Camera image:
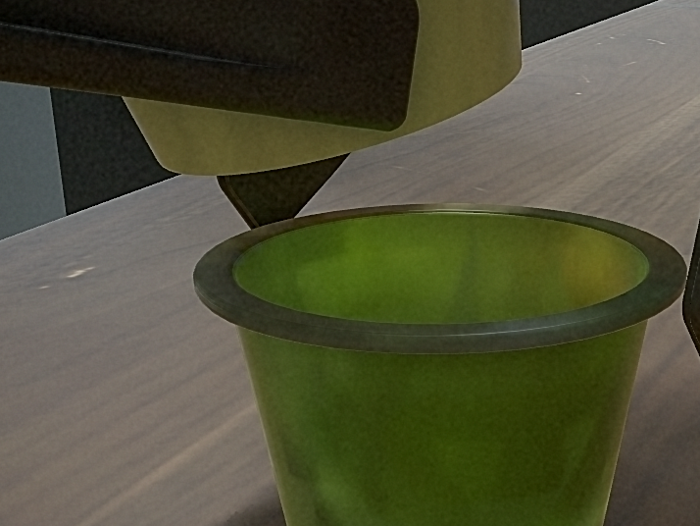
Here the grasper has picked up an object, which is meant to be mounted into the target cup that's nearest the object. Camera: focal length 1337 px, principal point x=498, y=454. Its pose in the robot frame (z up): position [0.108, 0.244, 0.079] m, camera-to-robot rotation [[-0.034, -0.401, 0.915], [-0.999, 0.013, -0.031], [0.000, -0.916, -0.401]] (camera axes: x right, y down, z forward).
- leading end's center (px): x=340, y=108
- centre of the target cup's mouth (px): x=441, y=258
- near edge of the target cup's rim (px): x=451, y=321
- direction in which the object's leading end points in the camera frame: [0.22, 0.86, 0.47]
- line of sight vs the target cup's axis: 75°
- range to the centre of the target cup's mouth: 15.6 cm
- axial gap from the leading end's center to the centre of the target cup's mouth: 16.3 mm
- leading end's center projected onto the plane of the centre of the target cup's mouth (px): x=346, y=248
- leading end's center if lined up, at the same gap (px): x=439, y=114

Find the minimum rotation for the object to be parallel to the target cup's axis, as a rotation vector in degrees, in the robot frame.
[13, 4, 0]

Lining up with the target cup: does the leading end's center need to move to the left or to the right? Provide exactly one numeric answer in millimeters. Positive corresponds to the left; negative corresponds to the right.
-11.0

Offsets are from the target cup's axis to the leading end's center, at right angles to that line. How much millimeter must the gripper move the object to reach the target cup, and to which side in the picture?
11.0 mm to the right

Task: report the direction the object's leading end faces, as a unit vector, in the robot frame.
[0.08, -0.23, -0.97]

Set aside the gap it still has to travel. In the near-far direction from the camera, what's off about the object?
It's too far from the camera.

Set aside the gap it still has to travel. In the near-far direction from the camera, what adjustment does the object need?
Move it nearer the camera.

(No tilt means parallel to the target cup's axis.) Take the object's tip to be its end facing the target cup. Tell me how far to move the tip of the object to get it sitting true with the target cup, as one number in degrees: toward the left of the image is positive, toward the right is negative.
13°

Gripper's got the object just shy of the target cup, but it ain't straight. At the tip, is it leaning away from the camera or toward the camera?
Away

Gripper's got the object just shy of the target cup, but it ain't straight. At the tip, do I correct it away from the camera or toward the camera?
Toward
